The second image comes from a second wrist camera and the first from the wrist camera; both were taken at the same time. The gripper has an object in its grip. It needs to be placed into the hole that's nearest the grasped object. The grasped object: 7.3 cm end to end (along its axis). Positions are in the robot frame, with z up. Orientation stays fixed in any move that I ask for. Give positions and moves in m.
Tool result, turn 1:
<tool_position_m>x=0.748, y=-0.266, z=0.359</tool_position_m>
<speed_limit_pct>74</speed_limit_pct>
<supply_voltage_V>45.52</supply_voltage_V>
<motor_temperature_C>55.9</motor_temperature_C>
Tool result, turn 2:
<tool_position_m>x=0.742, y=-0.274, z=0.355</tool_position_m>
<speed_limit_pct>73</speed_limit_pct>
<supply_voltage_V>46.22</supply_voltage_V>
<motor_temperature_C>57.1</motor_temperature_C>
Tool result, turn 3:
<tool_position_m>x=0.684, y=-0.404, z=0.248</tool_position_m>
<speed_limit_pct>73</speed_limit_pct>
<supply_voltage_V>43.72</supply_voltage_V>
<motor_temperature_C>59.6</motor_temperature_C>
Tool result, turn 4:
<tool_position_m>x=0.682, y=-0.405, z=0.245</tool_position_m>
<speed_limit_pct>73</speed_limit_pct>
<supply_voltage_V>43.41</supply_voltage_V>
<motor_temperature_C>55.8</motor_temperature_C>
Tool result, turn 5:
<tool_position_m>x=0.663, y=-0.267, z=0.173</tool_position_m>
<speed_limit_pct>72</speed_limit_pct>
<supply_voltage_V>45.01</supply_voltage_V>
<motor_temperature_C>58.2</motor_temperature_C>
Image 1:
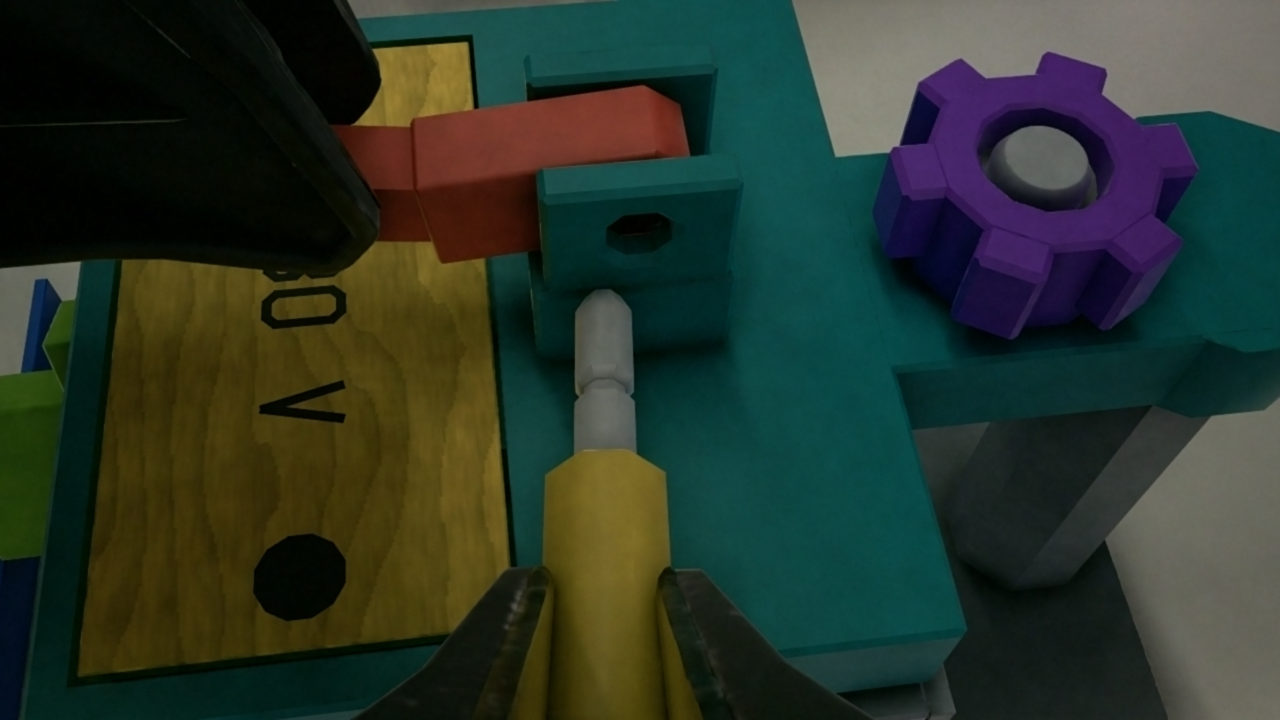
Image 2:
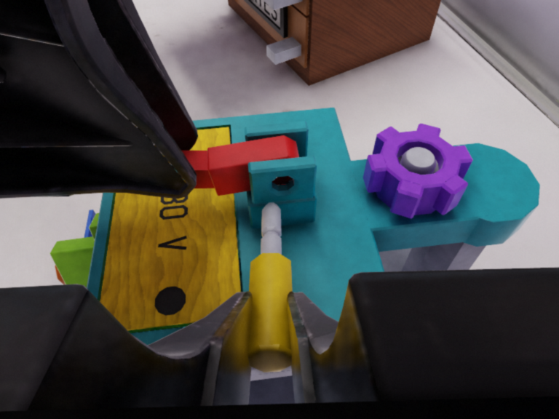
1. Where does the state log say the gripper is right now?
x=0.663, y=-0.267, z=0.173

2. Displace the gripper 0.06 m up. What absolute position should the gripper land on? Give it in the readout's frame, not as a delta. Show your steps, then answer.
Now at x=0.663, y=-0.267, z=0.173
Move by x=0.000, y=0.000, z=0.060
x: 0.663 + 0.000 = 0.663
y: -0.267 + 0.000 = -0.267
z: 0.173 + 0.060 = 0.233
Answer: x=0.663, y=-0.267, z=0.233

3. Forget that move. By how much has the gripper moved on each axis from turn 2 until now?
x=-0.079, y=0.007, z=-0.182

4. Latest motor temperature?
58.2 C
